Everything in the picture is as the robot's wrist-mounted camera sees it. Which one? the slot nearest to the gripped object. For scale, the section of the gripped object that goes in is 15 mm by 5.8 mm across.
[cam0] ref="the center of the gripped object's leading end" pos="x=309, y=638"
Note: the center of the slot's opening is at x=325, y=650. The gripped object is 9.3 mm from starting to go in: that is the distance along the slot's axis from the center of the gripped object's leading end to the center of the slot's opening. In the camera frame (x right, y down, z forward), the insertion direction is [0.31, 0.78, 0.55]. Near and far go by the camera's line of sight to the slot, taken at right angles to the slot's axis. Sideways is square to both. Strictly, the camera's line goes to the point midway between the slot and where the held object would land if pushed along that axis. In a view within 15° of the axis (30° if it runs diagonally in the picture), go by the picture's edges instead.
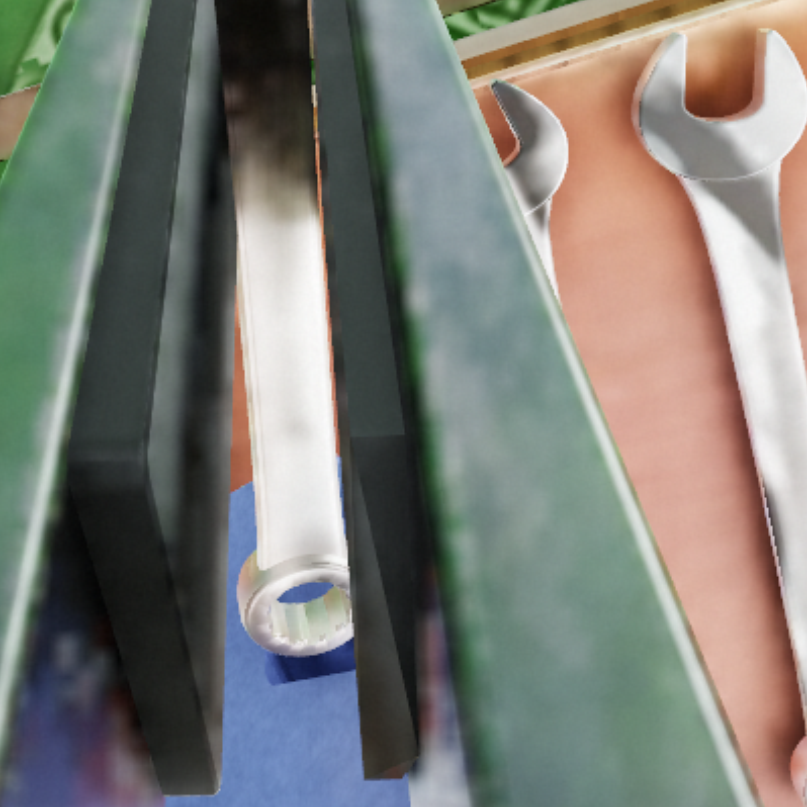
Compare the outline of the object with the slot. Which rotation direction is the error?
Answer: Counterclockwise
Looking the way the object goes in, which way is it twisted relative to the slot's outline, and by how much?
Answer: Counterclockwise, 8.9°
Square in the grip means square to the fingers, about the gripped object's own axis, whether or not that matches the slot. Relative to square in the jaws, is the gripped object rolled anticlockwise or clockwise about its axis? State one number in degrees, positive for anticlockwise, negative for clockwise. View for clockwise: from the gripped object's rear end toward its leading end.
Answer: +9.6
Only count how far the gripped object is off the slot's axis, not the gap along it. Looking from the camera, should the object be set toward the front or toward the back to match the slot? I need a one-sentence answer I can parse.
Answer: It should be set toward the back.
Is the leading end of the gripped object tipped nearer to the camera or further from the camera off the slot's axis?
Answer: Nearer
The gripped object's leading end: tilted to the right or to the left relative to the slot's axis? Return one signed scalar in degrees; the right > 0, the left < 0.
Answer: -14.2
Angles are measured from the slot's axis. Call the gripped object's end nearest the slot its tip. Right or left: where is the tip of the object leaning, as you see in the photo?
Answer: left
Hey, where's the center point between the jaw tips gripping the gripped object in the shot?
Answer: x=265, y=71
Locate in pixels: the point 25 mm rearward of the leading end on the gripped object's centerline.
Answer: x=294, y=475
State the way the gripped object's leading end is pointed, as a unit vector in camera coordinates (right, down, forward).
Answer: [0.09, 0.88, 0.47]
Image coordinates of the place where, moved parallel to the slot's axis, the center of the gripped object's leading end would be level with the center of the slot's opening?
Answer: x=330, y=681
